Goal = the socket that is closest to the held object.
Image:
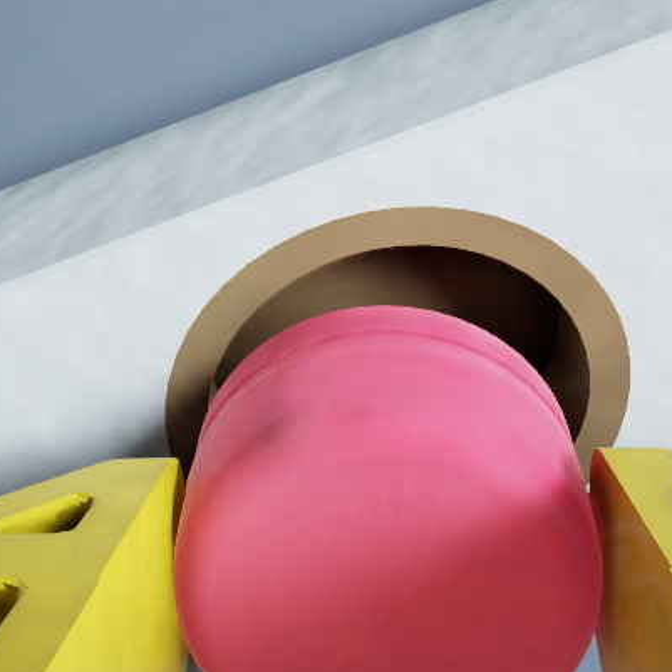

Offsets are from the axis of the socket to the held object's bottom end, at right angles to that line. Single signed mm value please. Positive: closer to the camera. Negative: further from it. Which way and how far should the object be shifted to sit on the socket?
3.6
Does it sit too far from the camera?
Yes.
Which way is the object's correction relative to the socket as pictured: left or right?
Right
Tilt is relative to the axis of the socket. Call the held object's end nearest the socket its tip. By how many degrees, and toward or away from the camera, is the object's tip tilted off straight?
8 degrees, away from the camera.
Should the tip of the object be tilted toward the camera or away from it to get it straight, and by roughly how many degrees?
Toward the camera, 8°
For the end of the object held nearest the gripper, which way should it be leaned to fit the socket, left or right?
right
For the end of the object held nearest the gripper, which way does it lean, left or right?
left
